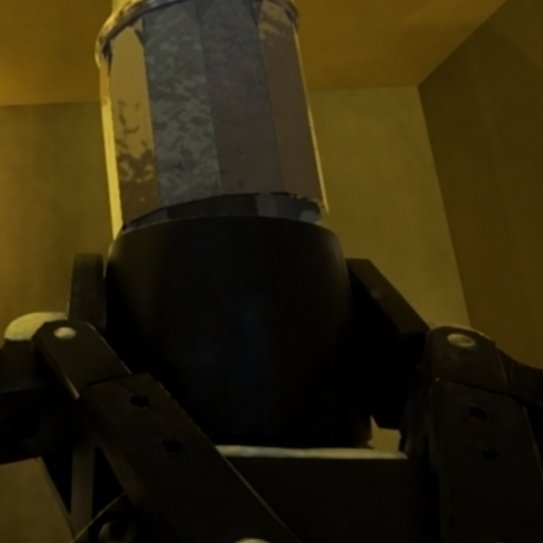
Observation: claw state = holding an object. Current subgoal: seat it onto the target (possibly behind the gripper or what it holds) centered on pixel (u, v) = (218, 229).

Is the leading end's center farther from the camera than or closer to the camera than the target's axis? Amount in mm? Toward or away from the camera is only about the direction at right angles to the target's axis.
Closer, 6.2 mm
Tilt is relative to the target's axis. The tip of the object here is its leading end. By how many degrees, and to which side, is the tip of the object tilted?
6° to the right
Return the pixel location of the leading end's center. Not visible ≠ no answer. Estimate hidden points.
[221, 246]
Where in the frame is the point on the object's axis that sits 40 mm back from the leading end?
[226, 426]
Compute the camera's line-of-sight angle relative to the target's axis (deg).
74°
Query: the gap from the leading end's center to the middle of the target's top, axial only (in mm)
5.8 mm
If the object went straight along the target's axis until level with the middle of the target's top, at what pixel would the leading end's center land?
[217, 222]
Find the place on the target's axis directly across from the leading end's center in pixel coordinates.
[221, 252]
